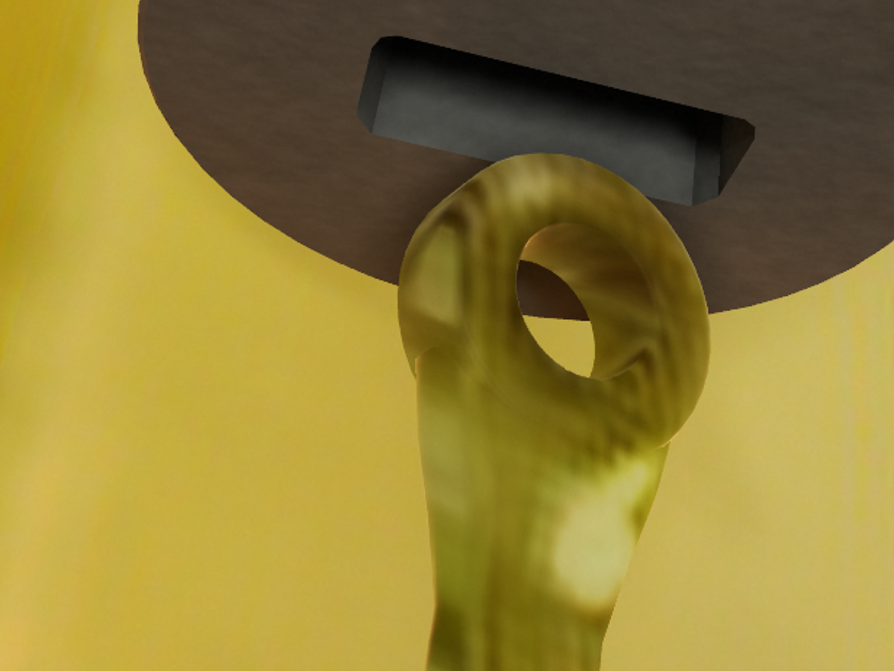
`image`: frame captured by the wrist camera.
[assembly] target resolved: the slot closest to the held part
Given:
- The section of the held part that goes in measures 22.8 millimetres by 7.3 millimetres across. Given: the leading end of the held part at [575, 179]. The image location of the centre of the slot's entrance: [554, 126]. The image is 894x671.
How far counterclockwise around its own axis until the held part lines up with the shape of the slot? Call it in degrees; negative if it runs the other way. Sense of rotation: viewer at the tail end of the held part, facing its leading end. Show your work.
Across its leading end, its midline runs from [512, 150] to [635, 207]
Matched to the slot, that would run from [502, 163] to [647, 195]
So it's rolled about 20° clockwise
Final answer: 20
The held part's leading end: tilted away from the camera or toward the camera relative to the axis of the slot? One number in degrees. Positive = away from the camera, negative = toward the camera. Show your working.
If it were straight, the held part would be seen about 57° from end-on
It's seen about 57° from end-on
Its tail end leans 57 - 57 = 0°
Final answer: 0
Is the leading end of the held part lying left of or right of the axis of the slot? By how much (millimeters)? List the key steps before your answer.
Leading end at [575, 179], slot at [554, 126]
Gap along the axis ≈ 1.2 mm
Pushed straight in, it lands at [577, 166]
Its miss has a component of 27.7 px right
Scale that way ≈ 13.57 px/mm
Offset = 27.7 / 13.57 = 2.0 mm
Final answer: Right, 2.0 mm
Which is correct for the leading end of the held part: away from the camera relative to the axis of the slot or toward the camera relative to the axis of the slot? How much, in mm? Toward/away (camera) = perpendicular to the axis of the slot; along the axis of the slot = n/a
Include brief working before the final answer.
Leading end at [575, 179], slot at [554, 126]
Gap along the axis ≈ 1.2 mm
Pushed straight in, it lands at [577, 166]
Its miss has a component of 36.7 px away from the camera
Scale that way ≈ 7.7 px/mm
Offset = 36.7 / 7.7 = 4.8 mm
Final answer: Away, 4.8 mm
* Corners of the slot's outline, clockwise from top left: [376, 30], [764, 124], [709, 210], [351, 129]
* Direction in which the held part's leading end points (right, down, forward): [0.06, -0.81, 0.58]
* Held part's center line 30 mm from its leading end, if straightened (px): [525, 574]
